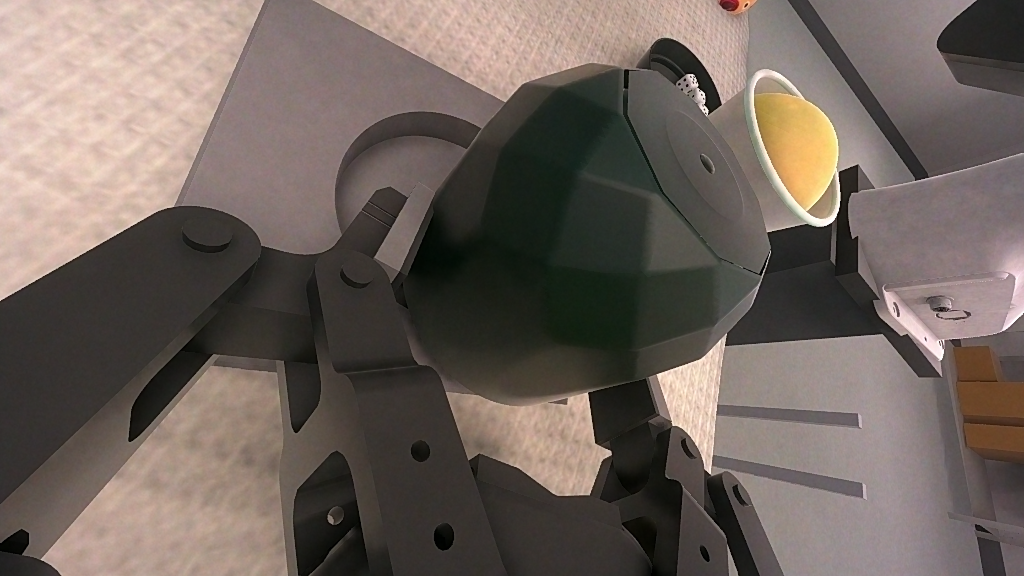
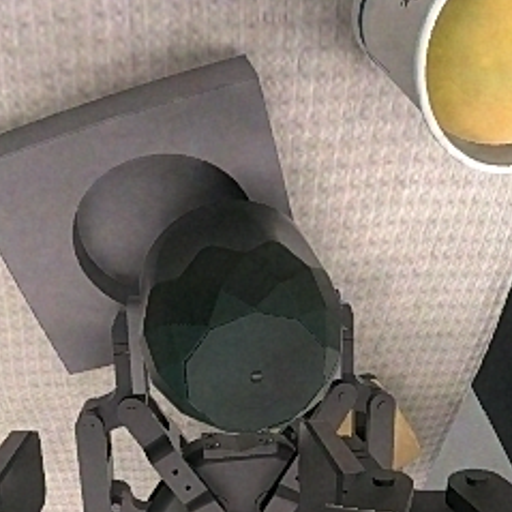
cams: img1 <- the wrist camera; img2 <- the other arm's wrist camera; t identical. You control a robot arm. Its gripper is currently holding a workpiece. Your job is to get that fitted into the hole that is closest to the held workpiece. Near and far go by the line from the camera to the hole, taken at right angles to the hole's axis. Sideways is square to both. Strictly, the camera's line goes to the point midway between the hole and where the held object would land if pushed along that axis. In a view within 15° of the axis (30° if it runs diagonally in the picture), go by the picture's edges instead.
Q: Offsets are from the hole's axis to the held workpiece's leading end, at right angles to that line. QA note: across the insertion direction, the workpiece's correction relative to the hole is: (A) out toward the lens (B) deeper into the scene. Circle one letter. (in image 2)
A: A

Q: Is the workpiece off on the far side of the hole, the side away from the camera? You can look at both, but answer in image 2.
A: Yes

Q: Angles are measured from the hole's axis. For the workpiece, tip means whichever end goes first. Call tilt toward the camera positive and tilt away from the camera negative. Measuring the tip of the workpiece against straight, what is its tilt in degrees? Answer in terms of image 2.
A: -11°

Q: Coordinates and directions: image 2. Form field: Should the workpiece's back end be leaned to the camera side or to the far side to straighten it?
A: The back end should be leaned 11° to the far side.

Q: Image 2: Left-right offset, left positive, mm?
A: -25.2 mm

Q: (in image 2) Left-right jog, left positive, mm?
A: 25.2 mm

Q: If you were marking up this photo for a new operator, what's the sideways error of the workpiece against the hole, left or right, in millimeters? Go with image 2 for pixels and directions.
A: Right, 25.2 mm
